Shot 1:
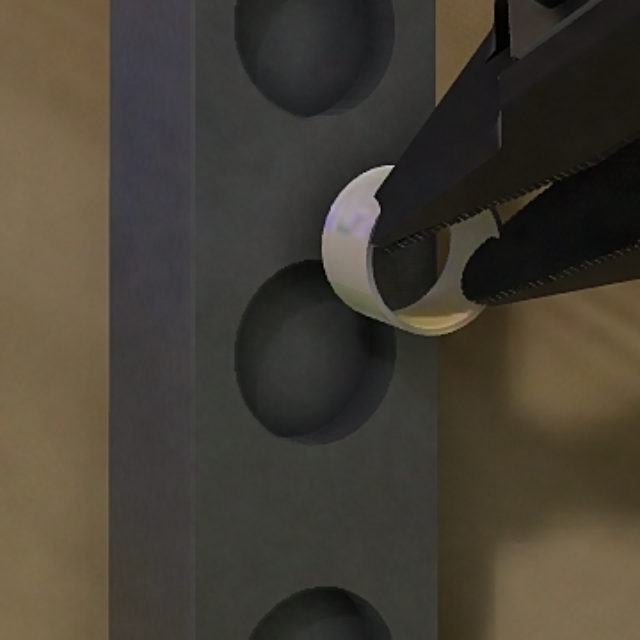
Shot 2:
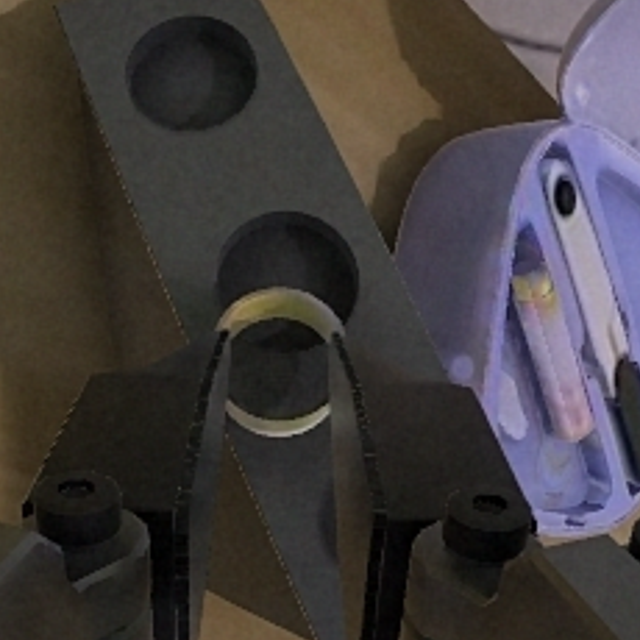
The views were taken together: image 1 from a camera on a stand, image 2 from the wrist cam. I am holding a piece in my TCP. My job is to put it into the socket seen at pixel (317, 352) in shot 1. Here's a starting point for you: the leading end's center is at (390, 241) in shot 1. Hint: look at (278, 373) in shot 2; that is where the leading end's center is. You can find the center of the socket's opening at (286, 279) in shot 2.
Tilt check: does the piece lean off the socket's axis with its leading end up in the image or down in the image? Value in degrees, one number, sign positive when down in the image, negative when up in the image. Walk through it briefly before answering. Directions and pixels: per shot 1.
Leading end at (390, 241)
10 mm back along its center line: (433, 254)
If it were straight, that would be at (435, 246)
The difference has a component of 8.2 px down in the image
At about 8.26 px/mm, that's 8.2 / 8.26 = 1.0 mm
Its back end leans asin(1.0 / 10) = 6° that way, so its leading end points up in the image
=> -6
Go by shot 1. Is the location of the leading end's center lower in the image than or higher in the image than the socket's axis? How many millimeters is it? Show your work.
Leading end at (390, 241), socket at (317, 352)
Gap along the axis ≈ 5.0 mm
Pushed straight in, it lands at (368, 239)
Its miss has a component of 119.2 px up in the image
Scale that way ≈ 7.79 px/mm
Offset = 119.2 / 7.79 = 15.3 mm
=> Higher, 15.3 mm
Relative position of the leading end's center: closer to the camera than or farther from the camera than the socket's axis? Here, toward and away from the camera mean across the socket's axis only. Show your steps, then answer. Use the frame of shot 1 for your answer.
Shot 1: leading end at (390, 241), socket at (317, 352)
Shot 2: leading end at (278, 373), socket at (286, 279)
Let g be the gap along the axis, d the offset away from shot 1's camera, and s the offset downward in shot 1
s ≈ -15.3 mm
In shot 1 it looks 6.1 mm out along the axis: 0.52 g + 0.85 d + 0.06 s = 6.1
In shot 2 it looks 0.5 mm across the axis (right is positive): -0.93 d - 0.36 s = 0.5
Solving: g = 4.7 mm, d = 5.4 mm
=> Farther
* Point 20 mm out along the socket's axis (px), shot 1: (404, 372)
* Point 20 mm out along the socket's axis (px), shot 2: (291, 241)
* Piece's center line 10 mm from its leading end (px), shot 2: (279, 354)
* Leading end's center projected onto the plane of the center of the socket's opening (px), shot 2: (277, 378)
